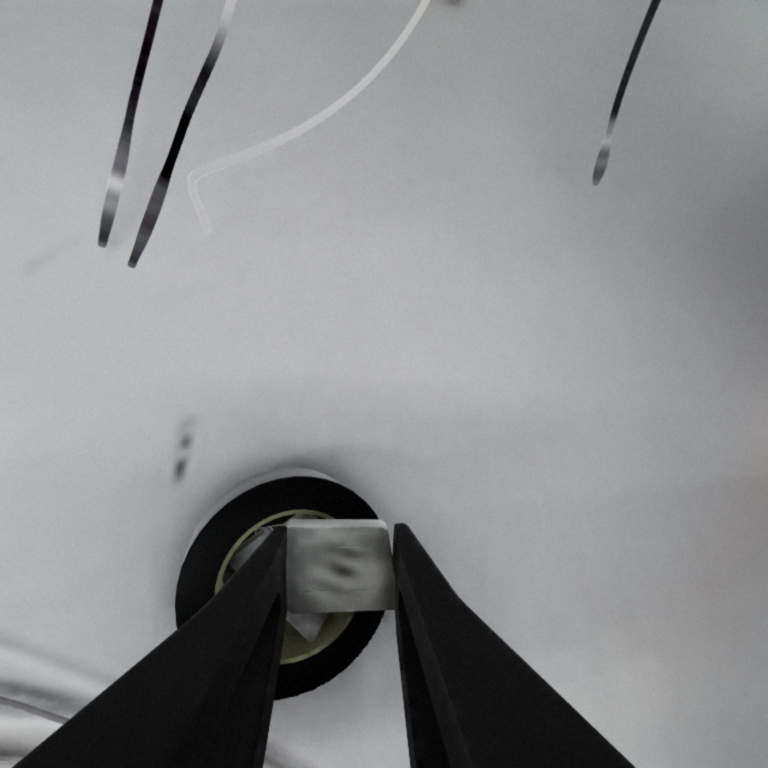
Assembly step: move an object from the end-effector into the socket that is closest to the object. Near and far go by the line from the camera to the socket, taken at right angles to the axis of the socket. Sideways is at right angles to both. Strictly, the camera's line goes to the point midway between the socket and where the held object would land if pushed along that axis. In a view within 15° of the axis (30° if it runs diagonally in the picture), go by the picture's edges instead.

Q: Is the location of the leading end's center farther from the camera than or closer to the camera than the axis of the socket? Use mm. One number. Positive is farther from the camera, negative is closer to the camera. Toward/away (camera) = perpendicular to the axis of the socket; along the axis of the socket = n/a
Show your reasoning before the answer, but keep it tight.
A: Leading end at [342, 557], socket at [294, 585]
Gap along the axis ≈ 5.7 mm
Pushed straight in, it lands at [337, 550]
Its miss has a component of 3.8 px closer to the camera
Scale that way ≈ 3.51 px/mm
Offset = 3.8 / 3.51 = 1.1 mm
=> -1.1

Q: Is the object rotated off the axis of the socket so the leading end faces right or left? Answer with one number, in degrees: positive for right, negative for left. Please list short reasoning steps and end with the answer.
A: Leading end at [342, 557]
10 mm back along its center line: [341, 571]
If it were straight, that would be at [353, 570]
The difference has a component of 10.9 px left
At about 4.36 px/mm, that's 10.9 / 4.36 = 2.5 mm
Its tail end leans asin(2.5 / 10) = 14° that way, so its leading end points right
=> 14

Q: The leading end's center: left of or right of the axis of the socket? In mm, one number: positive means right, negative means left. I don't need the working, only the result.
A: 13.9

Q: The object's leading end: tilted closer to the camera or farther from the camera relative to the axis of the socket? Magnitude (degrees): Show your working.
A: Leading end at [342, 557]
10 mm back along its center line: [341, 571]
If it were straight, that would be at [353, 570]
The difference has a component of 6.3 px closer to the camera
At about 3.95 px/mm, that's 6.3 / 3.95 = 1.6 mm
Its tail end leans asin(1.6 / 10) = 9° that way, so its leading end points farther from the camera
=> 9° farther

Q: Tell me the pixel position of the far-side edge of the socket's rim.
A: [326, 642]

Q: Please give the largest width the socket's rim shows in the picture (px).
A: 156

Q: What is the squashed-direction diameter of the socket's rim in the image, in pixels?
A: 131

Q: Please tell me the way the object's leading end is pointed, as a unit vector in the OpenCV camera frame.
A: [-0.07, 0.10, 0.99]

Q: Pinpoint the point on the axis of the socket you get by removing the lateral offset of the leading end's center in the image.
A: [297, 594]
